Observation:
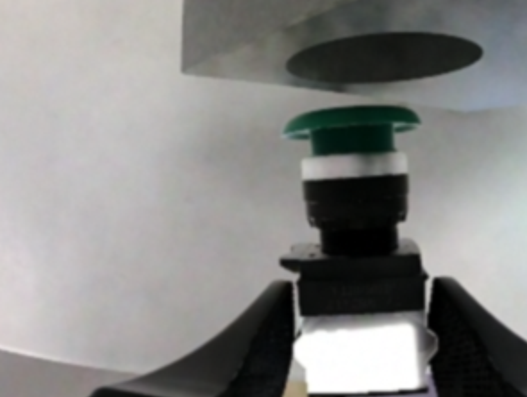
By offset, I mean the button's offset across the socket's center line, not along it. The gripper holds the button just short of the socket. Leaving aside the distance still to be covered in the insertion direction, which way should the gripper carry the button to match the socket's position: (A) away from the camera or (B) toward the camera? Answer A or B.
B

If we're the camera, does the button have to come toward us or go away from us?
toward us

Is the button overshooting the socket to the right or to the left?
left

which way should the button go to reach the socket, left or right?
right
